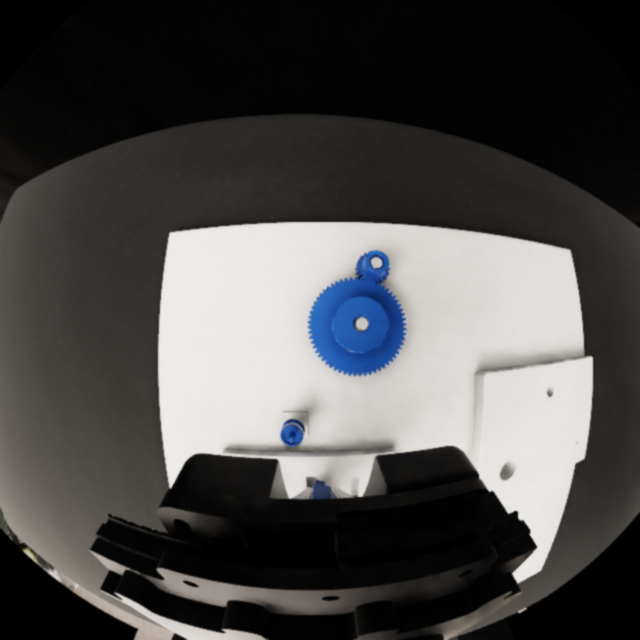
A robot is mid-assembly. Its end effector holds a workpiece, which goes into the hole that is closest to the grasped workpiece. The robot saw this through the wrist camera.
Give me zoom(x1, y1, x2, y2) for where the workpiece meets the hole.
zoom(260, 440, 360, 540)
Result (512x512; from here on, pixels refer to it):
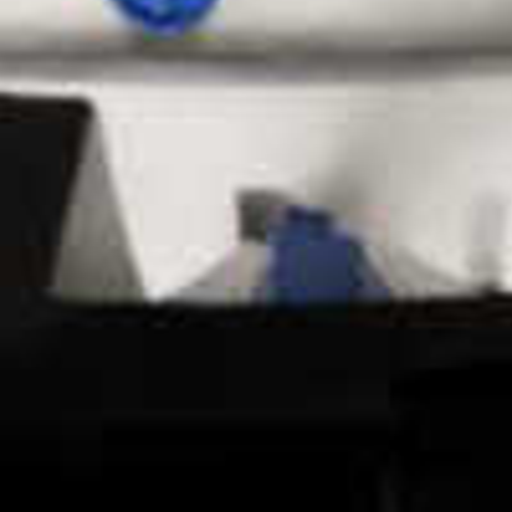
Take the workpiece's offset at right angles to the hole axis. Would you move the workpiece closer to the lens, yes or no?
Yes
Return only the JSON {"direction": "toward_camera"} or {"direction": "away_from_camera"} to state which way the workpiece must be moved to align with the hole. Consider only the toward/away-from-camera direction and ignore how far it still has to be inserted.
{"direction": "toward_camera"}
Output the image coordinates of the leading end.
x=301, y=260
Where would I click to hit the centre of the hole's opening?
x=278, y=249
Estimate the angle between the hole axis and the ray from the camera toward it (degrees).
28°
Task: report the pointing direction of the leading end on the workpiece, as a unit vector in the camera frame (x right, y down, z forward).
[-0.02, 0.11, 0.99]
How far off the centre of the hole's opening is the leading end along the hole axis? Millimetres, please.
0.5 mm
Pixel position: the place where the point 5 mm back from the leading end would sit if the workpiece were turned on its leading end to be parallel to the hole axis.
x=301, y=278
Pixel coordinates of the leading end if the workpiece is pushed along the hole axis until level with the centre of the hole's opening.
x=301, y=259
